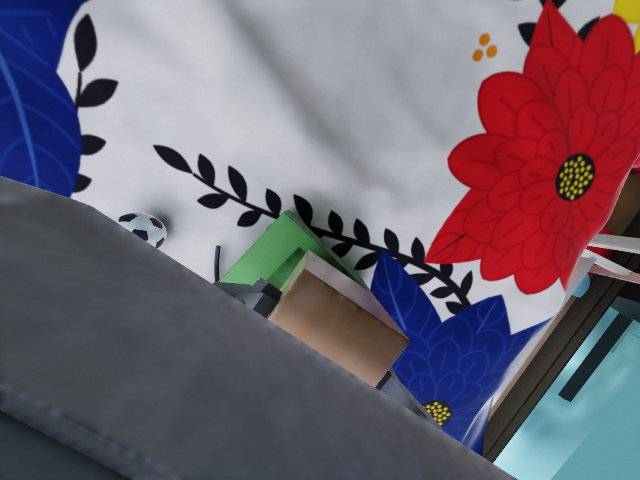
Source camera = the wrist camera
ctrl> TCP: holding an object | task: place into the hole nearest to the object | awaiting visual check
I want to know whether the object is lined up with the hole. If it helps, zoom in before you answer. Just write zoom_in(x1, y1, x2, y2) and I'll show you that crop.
zoom_in(180, 170, 430, 420)
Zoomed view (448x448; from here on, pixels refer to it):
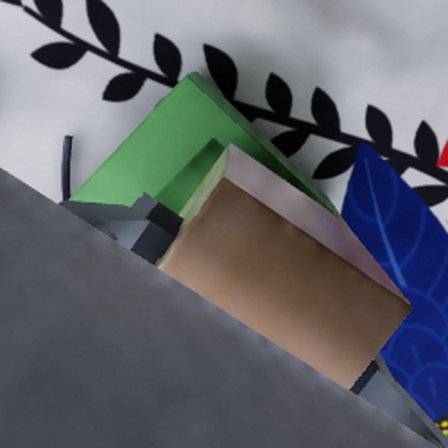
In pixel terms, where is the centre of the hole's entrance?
[216, 232]
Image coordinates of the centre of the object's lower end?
[247, 239]
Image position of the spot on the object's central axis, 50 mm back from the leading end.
[250, 317]
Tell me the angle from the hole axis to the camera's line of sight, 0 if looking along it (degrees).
28 degrees
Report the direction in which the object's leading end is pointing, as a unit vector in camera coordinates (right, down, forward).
[-0.03, -0.10, 1.00]
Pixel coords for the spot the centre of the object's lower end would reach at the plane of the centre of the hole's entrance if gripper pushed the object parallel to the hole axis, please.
[245, 223]
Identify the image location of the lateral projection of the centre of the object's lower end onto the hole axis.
[214, 248]
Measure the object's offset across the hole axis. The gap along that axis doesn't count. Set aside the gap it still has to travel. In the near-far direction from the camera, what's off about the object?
It's too near the camera.
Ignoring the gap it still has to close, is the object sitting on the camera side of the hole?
Yes
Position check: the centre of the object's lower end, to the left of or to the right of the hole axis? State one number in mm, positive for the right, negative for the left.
13.6
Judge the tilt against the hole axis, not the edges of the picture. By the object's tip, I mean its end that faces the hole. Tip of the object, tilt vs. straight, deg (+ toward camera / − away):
-5°
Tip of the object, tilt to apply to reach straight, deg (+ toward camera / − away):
5°
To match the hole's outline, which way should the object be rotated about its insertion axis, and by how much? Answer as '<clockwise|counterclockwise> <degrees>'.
clockwise 9
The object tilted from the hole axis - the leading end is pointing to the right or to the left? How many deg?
right, 1 degree
